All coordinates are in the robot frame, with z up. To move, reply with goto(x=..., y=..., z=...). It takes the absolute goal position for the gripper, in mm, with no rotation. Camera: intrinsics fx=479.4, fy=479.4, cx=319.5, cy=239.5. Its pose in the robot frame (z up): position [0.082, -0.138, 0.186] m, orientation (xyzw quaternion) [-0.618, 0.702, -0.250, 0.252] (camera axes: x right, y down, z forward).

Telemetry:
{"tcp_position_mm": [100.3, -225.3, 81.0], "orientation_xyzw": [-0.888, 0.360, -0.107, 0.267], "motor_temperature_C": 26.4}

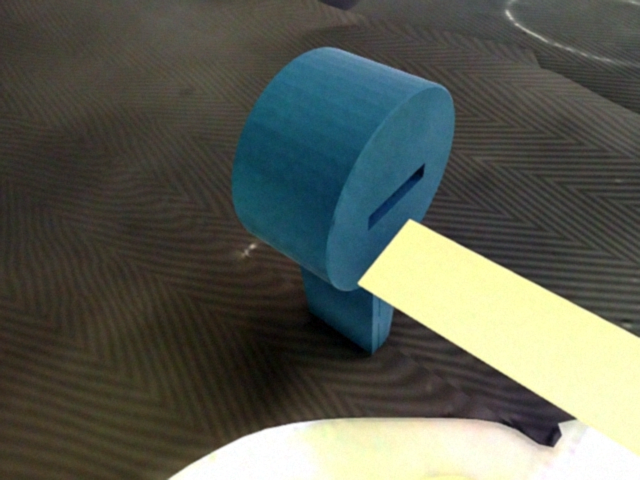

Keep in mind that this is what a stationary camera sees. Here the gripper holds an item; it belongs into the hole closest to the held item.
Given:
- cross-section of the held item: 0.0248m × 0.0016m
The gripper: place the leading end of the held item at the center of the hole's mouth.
goto(x=118.3, y=-232.7, z=83.2)
